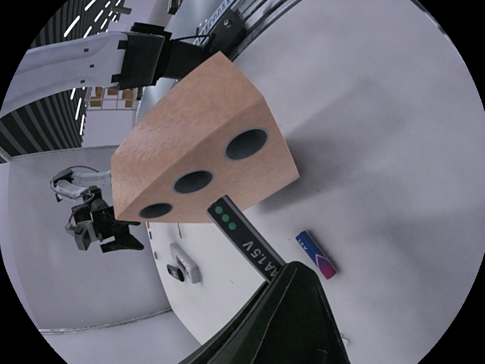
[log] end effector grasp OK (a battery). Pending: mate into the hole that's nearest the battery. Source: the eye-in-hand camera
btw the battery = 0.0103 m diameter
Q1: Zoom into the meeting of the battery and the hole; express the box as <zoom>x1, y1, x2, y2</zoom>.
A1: <zoom>90, 80, 320, 310</zoom>
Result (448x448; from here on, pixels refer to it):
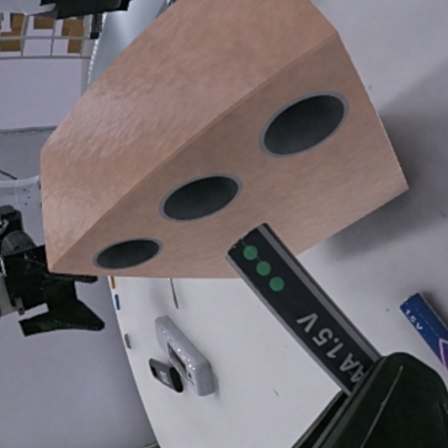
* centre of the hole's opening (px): (201, 199)
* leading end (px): (244, 238)
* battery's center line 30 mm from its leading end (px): (347, 356)
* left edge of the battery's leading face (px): (222, 255)
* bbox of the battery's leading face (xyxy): [222, 220, 265, 255]
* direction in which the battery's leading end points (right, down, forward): [-0.65, -0.75, 0.12]
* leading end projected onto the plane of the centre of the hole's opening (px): (223, 187)
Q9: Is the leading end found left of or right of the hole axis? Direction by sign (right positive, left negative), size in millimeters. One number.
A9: 5
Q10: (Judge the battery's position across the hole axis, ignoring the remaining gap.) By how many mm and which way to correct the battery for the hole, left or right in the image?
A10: 5 mm left
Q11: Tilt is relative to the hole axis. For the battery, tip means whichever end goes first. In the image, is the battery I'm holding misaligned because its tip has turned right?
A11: No
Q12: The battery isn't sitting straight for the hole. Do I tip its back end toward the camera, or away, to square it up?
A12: Toward
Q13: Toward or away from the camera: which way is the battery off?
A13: Toward the camera
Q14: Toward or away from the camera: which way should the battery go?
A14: Away from the camera
